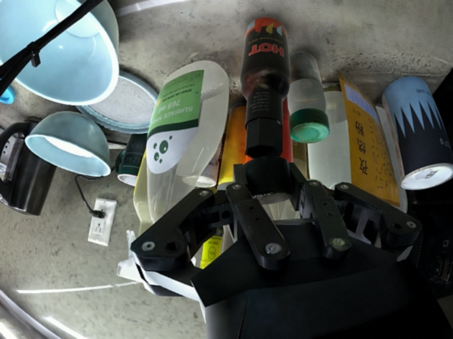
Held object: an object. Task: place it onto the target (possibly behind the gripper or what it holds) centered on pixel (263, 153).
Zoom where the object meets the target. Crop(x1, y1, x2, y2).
crop(220, 140, 320, 240)
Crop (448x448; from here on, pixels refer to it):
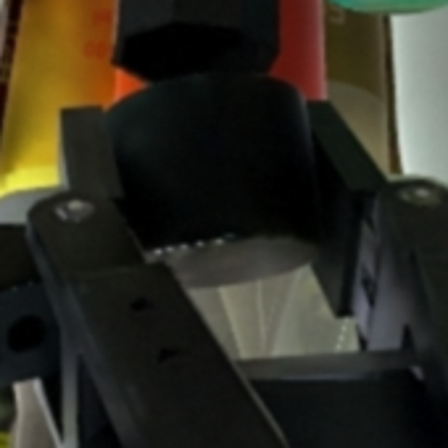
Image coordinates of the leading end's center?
x=202, y=115
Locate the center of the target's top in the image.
x=193, y=58
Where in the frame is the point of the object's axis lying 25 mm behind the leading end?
x=219, y=263
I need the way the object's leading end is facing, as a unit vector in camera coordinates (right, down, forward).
[-0.05, -0.93, 0.36]
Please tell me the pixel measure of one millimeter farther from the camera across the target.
2.7
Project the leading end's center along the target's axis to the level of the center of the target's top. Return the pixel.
x=204, y=62
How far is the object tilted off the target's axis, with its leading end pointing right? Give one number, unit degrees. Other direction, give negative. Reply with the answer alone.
-9
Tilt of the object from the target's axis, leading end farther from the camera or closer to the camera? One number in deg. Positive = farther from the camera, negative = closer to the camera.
-1
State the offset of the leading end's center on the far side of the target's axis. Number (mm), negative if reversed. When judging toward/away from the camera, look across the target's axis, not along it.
1
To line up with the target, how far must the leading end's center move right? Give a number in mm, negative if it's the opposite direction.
-2
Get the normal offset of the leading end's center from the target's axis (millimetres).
2 mm
